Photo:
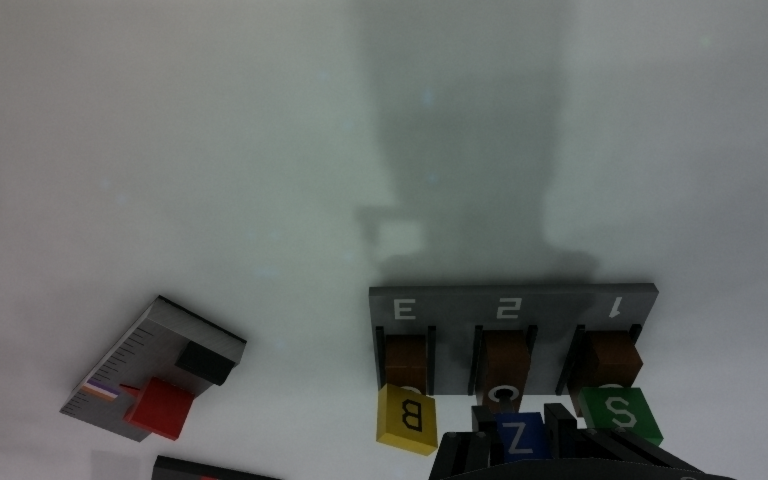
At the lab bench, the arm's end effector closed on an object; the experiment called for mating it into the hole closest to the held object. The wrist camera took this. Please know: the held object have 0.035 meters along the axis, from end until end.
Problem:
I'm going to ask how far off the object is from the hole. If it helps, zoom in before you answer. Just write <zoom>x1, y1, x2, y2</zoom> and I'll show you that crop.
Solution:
<zoom>460, 370, 560, 470</zoom>
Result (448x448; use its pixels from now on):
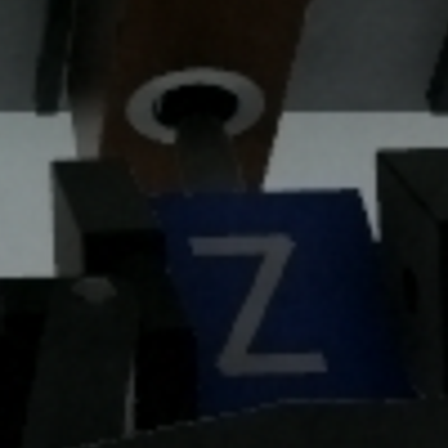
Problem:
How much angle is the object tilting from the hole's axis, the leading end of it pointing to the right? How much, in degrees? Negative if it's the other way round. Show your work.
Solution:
Leading end at [197, 123]
20 mm back along its center line: [243, 301]
If it were straight, that would be at [233, 310]
The difference has a component of 11.0 px to the right
At about 10.62 px/mm, that's 11.0 / 10.62 = 1.0 mm
Its tail end leans asin(1.0 / 20) = 3° that way, so its leading end points to the left
=> -3
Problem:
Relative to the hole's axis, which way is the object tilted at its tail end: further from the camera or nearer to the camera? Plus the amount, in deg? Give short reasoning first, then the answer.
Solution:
Leading end at [197, 123]
20 mm back along its center line: [243, 301]
If it were straight, that would be at [233, 310]
The difference has a component of 7.7 px nearer to the camera
At about 5.14 px/mm, that's 7.7 / 5.14 = 1.5 mm
Its tail end leans asin(1.5 / 20) = 4° that way, so its leading end points further from the camera
=> nearer, 4°
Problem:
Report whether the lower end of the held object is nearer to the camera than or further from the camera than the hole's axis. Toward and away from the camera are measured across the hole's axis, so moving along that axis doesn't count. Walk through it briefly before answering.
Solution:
Leading end at [197, 123], hole at [195, 107]
Gap along the axis ≈ 0.6 mm
Pushed straight in, it lands at [196, 118]
Its miss has a component of 10.9 px further from the camera
Scale that way ≈ 5.32 px/mm
Offset = 10.9 / 5.32 = 2.0 mm
=> further
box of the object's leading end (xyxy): [172, 107, 222, 139]
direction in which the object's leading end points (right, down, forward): [0.00, -0.56, 0.83]
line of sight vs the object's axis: 55°
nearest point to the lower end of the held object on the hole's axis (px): [196, 112]
